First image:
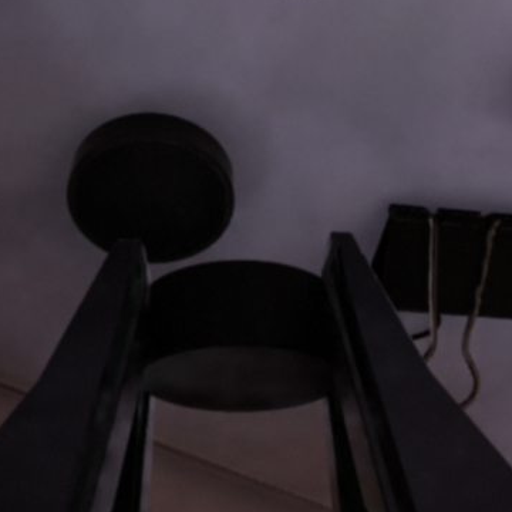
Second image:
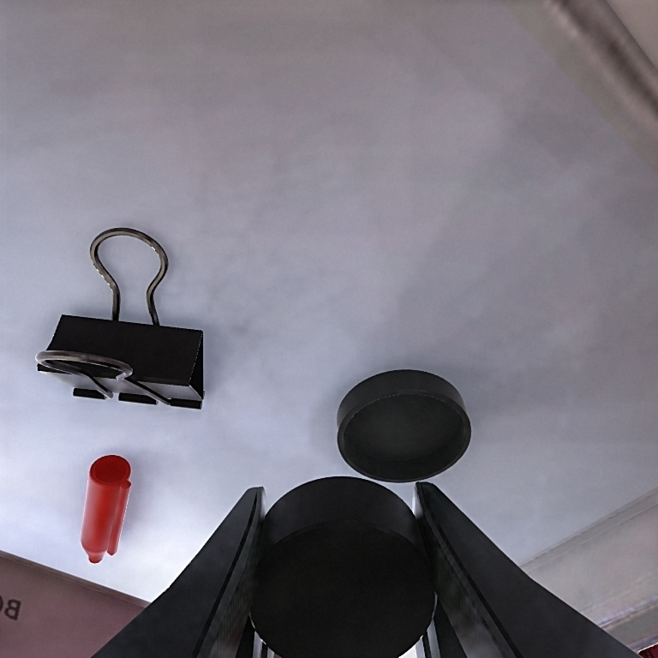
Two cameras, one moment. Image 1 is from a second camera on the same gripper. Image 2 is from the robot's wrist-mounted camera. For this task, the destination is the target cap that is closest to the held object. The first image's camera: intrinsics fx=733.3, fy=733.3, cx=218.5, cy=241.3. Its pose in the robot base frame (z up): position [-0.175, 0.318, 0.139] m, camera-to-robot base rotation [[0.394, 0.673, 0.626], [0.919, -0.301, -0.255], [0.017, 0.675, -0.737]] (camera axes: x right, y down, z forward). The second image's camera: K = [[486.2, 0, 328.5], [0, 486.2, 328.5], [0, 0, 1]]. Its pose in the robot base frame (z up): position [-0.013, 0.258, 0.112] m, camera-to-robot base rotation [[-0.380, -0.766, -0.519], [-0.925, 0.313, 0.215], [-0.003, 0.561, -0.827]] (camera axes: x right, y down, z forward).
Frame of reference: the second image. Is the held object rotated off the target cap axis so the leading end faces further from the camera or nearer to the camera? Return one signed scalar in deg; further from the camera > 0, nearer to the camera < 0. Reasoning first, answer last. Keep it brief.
If it were straight, the held object would be seen about 58° from end-on
It's seen about 40° from end-on
Its tail end leans 58 - 40 = 18° nearer to the camera, so its leading end points further from the camera
Answer: 18
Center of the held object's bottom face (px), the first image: (239, 304)
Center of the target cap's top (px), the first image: (150, 204)
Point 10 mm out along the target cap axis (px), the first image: (147, 240)
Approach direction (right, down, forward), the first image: [-0.02, -0.68, 0.74]
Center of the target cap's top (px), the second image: (404, 440)
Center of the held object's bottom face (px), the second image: (339, 547)
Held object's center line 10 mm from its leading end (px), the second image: (341, 589)
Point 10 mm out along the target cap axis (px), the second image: (409, 475)
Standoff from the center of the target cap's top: 26.3 mm
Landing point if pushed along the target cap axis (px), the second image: (337, 442)
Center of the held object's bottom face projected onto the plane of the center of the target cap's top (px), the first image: (234, 199)
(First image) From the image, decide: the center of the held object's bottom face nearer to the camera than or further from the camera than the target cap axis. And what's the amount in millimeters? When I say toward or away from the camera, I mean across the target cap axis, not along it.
1.5 mm nearer
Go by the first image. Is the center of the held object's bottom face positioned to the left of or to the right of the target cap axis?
Right
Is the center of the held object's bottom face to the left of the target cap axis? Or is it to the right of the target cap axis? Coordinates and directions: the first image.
Right
